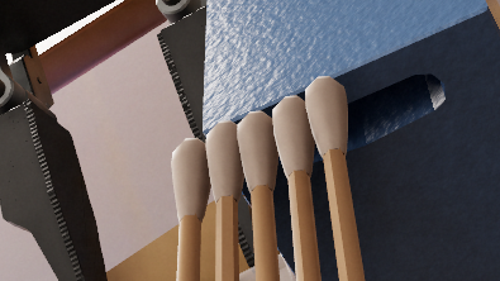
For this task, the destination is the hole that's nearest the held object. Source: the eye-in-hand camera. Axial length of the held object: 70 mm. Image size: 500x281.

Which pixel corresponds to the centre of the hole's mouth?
[358, 124]

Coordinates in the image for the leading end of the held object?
[260, 114]

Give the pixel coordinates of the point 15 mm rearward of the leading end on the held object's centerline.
[265, 197]

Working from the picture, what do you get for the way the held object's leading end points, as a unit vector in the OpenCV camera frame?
[0.02, -0.41, 0.91]

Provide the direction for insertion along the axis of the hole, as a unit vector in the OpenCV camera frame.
[0.02, -0.41, 0.91]

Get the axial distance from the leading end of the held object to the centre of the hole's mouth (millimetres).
3.1

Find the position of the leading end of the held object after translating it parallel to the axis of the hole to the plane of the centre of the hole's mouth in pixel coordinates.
[260, 99]

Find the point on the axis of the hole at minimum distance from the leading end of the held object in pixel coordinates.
[361, 139]

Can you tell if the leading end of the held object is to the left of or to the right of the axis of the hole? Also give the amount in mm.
10.9 mm left

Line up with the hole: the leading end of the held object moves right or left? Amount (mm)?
10.9 mm right

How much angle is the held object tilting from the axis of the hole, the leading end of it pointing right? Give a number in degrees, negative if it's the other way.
0

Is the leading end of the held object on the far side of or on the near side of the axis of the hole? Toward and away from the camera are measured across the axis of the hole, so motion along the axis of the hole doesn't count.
Near side

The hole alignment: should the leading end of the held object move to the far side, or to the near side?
Far side
